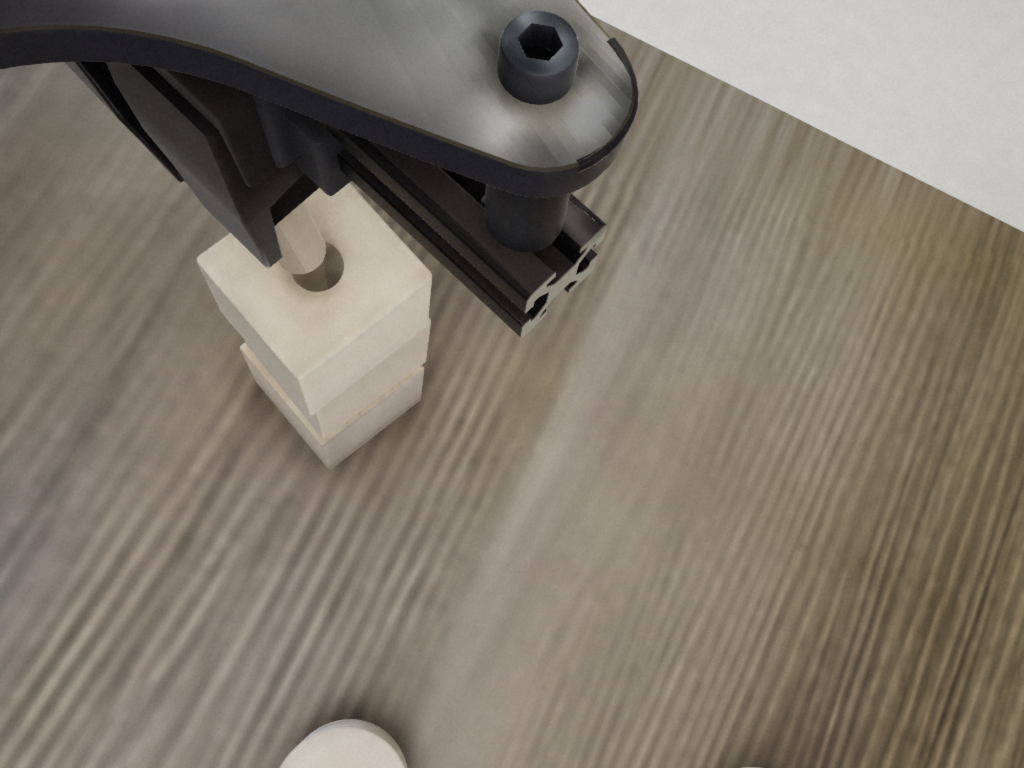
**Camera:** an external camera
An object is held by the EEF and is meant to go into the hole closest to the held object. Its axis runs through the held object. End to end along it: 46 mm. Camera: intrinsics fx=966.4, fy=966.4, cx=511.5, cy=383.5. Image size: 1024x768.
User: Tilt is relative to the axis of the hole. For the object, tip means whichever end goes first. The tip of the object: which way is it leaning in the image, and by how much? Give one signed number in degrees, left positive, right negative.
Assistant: -7°
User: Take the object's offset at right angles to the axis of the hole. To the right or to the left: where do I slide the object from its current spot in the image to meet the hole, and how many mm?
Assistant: To the right, 2.2 mm
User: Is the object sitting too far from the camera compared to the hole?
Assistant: Yes
